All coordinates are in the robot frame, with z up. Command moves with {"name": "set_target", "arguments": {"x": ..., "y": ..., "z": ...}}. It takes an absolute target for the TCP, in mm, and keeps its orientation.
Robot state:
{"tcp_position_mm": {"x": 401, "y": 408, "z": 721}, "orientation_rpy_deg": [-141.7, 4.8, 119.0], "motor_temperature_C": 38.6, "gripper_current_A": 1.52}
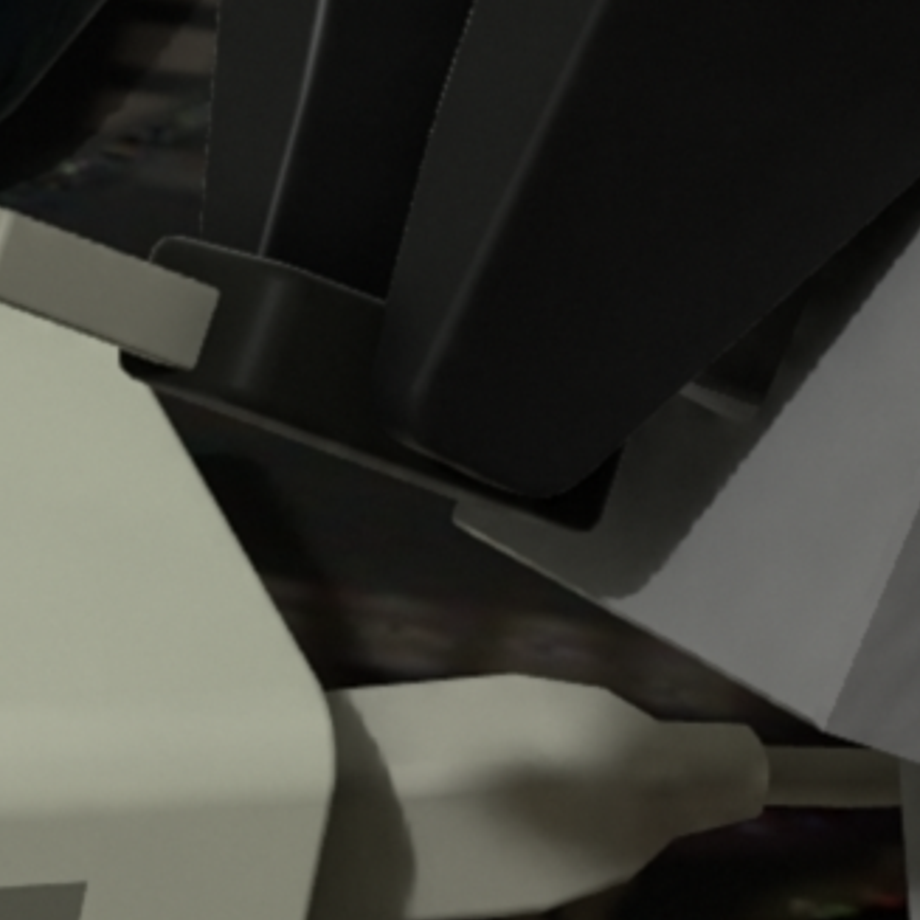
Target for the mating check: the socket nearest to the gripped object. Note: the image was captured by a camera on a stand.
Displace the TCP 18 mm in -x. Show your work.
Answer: Now at {"x": 401, "y": 408, "z": 721}
Move by {"x": -18, "y": 0, "z": 0}
x: 401 - 18 = 383
y: 408 + 0 = 408
z: 721 + 0 = 721
Answer: {"name": "set_target", "arguments": {"x": 383, "y": 408, "z": 721}}
